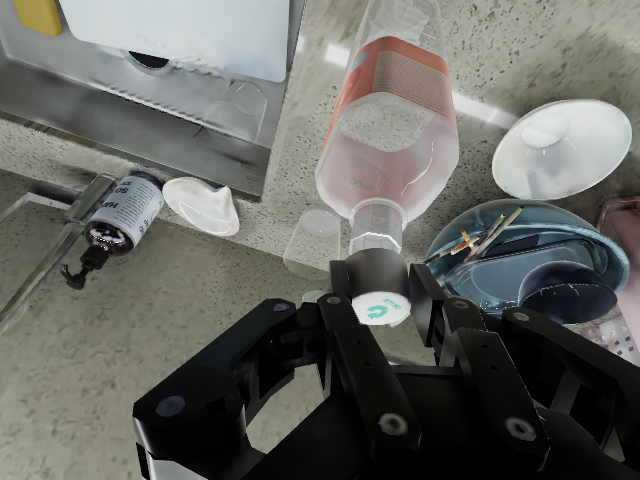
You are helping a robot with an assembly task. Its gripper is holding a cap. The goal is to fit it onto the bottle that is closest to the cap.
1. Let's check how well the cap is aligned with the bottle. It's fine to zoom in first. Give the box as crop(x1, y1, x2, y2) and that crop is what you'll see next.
crop(320, 200, 440, 320)
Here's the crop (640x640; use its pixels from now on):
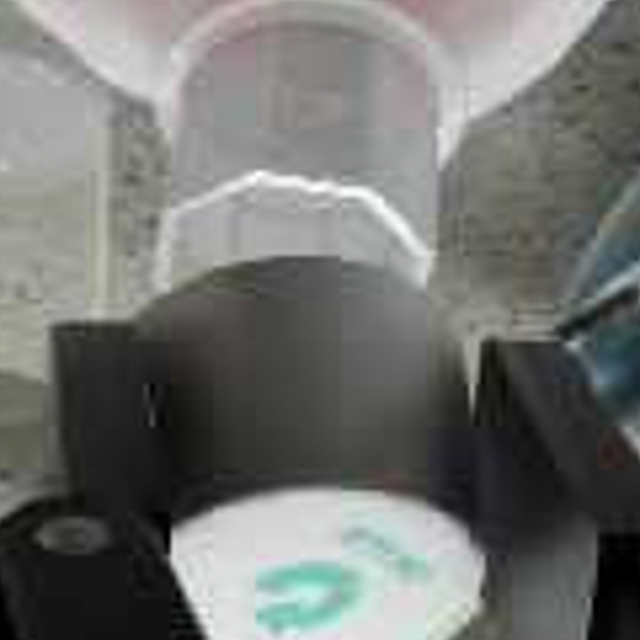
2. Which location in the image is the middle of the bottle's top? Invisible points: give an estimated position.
(289, 268)
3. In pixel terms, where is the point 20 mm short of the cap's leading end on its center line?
(302, 551)
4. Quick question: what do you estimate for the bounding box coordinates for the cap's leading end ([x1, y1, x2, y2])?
[109, 252, 462, 468]
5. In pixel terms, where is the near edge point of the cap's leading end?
(294, 251)
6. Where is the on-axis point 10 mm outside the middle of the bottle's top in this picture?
(281, 349)
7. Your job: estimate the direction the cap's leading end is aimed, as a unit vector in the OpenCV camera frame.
[0.02, -0.74, 0.67]
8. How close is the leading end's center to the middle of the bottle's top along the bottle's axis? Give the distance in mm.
12 mm
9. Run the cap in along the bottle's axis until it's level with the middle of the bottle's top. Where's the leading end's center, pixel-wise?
(292, 270)
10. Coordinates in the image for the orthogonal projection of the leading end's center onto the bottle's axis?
(280, 365)
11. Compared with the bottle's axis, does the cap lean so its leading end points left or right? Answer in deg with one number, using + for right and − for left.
-8.7
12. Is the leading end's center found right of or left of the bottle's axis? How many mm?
0 mm
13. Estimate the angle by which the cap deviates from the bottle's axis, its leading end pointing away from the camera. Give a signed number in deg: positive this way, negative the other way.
1.3
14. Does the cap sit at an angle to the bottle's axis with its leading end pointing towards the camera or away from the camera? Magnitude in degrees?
away, 1.3°
